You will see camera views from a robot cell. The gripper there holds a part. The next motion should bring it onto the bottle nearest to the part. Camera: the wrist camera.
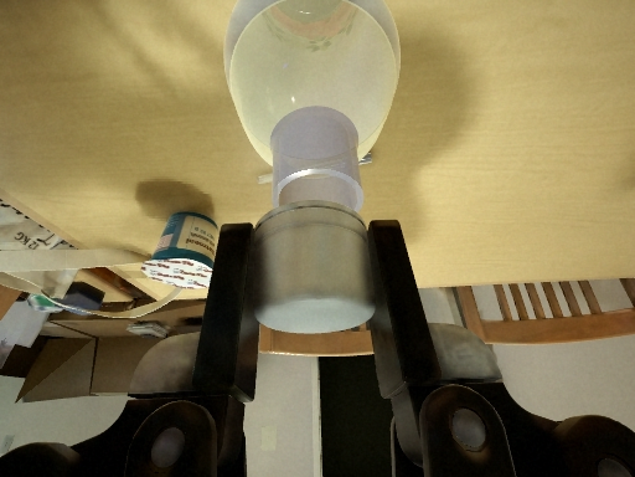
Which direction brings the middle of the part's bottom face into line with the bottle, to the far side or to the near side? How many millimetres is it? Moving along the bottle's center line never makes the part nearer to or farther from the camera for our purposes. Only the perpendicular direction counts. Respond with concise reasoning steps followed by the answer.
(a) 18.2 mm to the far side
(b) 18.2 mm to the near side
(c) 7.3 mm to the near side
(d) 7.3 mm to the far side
Leading end at (310, 234), bottle at (318, 203)
Gap along the axis ≈ 5.4 mm
Pushed straight on, it lands at (309, 219)
Its miss has a component of 16.0 px to the far side
Scale that way ≈ 2.19 px/mm
Offset = 16.0 / 2.19 = 7.3 mm
So: c
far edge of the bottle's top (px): (318, 229)
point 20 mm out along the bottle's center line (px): (321, 269)
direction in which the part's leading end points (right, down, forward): [-0.04, -0.84, 0.53]
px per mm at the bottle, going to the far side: 2.4
